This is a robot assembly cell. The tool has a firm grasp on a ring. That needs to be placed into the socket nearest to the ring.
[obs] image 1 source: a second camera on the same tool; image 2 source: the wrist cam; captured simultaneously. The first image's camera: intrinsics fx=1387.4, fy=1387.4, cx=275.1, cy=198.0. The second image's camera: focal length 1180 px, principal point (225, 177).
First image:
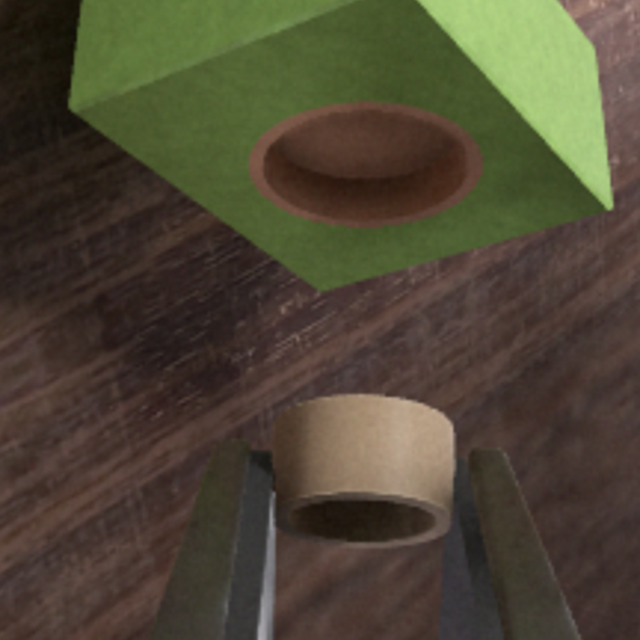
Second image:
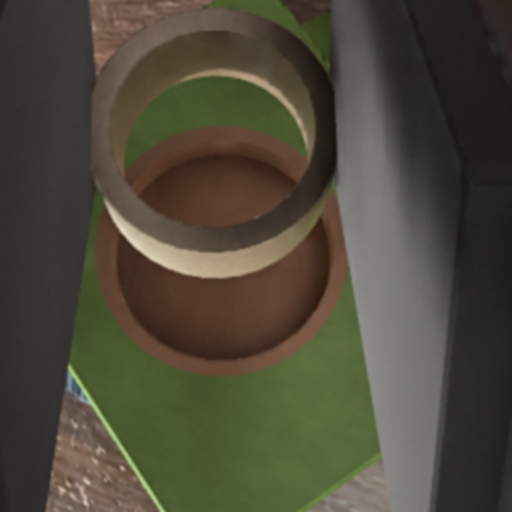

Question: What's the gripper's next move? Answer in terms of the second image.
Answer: It's lined up and straight, so guide it straight in.
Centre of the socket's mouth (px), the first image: (365, 169)
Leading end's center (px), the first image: (362, 427)
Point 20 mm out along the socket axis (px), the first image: (366, 312)
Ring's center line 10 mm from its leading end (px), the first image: (362, 513)
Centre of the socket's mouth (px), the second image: (221, 248)
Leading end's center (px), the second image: (215, 163)
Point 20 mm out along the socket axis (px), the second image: (216, 213)
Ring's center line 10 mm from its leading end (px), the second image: (213, 130)
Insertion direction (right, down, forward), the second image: [0.02, 0.23, 0.97]
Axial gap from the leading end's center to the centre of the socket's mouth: 34 mm
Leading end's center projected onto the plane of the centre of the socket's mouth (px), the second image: (224, 234)
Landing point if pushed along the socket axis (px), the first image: (361, 175)
